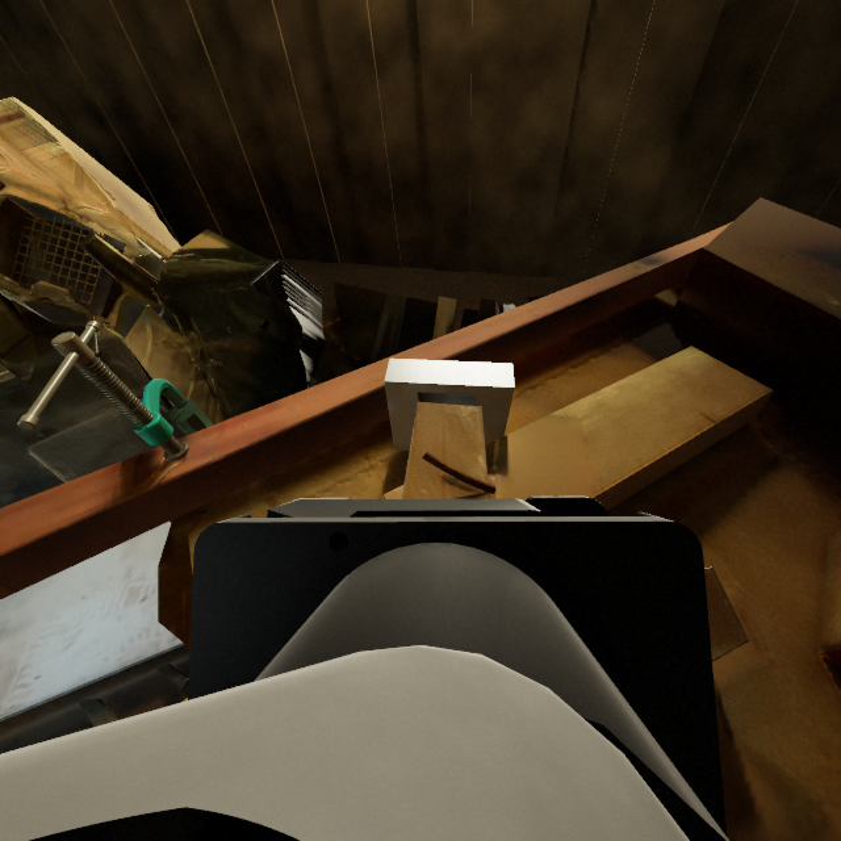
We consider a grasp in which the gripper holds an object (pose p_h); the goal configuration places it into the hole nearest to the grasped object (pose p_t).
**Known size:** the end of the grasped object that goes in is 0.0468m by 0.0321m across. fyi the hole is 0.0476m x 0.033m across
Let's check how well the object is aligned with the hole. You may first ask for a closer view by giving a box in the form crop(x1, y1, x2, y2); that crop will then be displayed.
crop(300, 280, 590, 570)
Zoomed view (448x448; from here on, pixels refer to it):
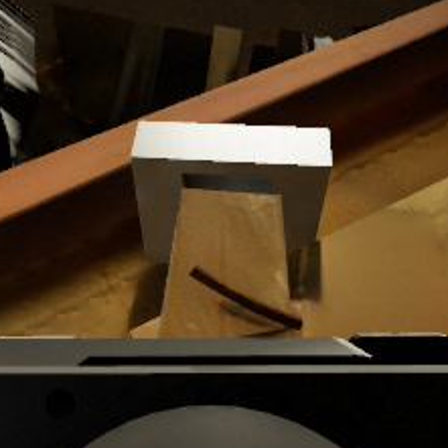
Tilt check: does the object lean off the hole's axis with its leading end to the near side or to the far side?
Far side
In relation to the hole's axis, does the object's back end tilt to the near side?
Yes
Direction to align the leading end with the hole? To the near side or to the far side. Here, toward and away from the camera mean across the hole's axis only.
Far side
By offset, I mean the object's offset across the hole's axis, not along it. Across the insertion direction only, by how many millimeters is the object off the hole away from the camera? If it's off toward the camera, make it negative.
-26.2 mm
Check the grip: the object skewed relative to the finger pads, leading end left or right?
Right
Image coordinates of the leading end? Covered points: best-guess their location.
(232, 219)
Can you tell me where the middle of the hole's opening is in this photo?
(227, 197)
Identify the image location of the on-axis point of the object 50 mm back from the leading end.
(227, 297)
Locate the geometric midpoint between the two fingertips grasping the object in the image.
(222, 423)
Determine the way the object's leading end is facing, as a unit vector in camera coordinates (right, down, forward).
[0.11, -0.59, 0.80]
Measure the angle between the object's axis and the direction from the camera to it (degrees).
36.7°
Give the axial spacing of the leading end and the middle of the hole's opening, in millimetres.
36.8 mm
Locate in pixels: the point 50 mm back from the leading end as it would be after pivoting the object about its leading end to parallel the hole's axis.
(226, 315)
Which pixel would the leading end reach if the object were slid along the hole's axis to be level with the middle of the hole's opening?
(236, 162)
